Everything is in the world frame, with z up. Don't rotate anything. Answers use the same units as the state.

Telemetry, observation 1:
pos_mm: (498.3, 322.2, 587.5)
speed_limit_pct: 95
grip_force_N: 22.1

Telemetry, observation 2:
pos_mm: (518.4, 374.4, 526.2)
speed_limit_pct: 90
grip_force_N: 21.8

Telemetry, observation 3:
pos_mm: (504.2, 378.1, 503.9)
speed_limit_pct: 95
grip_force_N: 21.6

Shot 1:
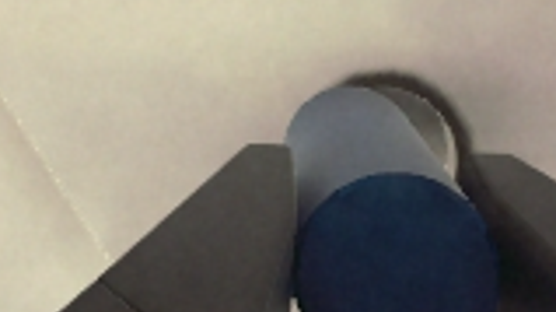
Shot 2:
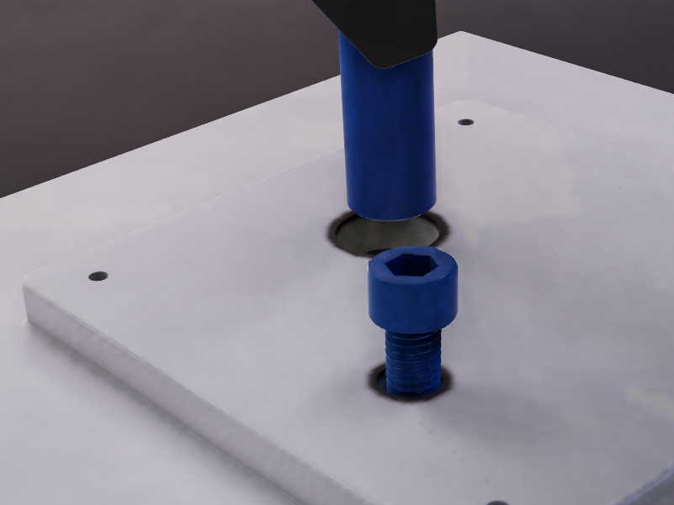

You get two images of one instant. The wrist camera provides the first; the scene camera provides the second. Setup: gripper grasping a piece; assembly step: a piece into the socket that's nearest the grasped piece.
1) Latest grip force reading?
21.6 N
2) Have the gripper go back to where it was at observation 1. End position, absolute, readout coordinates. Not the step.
(498.3, 322.2, 587.5)
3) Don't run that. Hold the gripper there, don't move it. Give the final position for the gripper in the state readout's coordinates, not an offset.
(504.2, 378.1, 503.9)
